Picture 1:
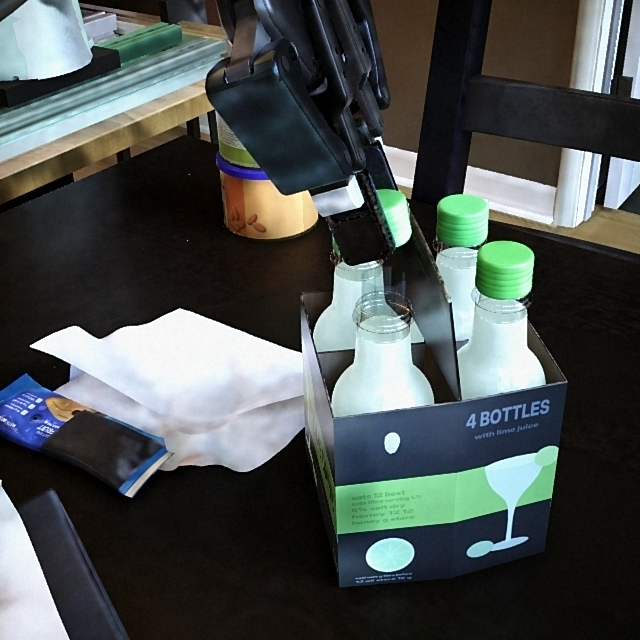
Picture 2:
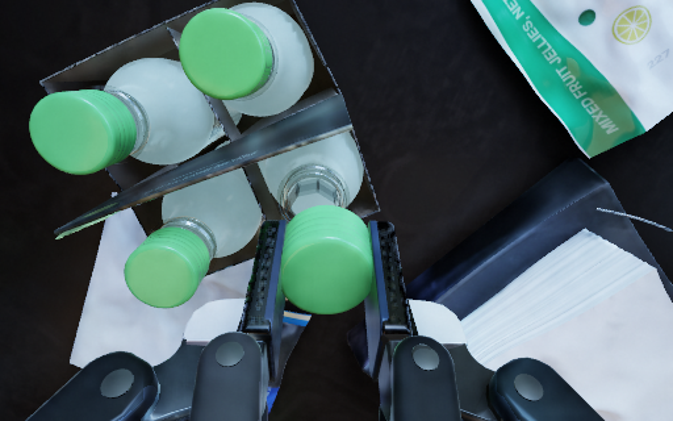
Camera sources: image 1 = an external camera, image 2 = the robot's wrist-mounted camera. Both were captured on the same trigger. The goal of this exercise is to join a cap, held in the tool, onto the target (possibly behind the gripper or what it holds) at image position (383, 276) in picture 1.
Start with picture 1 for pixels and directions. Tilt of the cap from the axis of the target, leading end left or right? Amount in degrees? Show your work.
Leading end at (381, 239)
10 mm back along its center line: (378, 217)
If it were straight, that would be at (381, 217)
The difference has a component of 4.0 px left
At about 2.41 px/mm, that's 4.0 / 2.41 = 1.7 mm
Its rear end leans asin(1.7 / 10) = 10° that way, so its leading end points right
Answer: Right, 10 deg
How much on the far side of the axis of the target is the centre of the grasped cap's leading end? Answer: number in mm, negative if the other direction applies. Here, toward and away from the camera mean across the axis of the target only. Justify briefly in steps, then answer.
Picture 1: leading end at (381, 239), target at (383, 276)
Picture 2: leading end at (326, 241), target at (312, 217)
Let g be the gap along the axis, d the offset away from picture 1's camera, and s the offset to the right in picture 1
s ≈ -0.9 mm
In picture 1 it looks 15.8 mm out along the axis: 0.87 g + 0.49 d = 15.8
In picture 2 it looks 4.3 mm across the axis (right is positive): -0.98 d - 0.22 s = 4.3
Solving: g = 20.5 mm, d = -4.2 mm
Answer: -4.2
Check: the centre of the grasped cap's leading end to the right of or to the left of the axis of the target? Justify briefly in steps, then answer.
Leading end at (381, 239), target at (383, 276)
Gap along the axis ≈ 20.5 mm
Pushed straight on, it lands at (381, 281)
Its miss has a component of 2.1 px left
Scale that way ≈ 2.31 px/mm
Offset = 2.1 / 2.31 = 0.9 mm
Answer: Left
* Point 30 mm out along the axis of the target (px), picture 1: (384, 214)
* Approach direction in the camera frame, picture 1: [0.03, 0.85, 0.53]
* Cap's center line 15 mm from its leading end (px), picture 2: (326, 273)
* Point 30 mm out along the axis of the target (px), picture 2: (310, 255)
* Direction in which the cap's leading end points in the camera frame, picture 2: [-0.02, -0.48, 0.88]
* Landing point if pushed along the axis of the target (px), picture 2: (325, 217)
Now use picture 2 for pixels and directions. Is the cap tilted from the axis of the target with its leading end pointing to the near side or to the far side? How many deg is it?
Near side, 10 deg
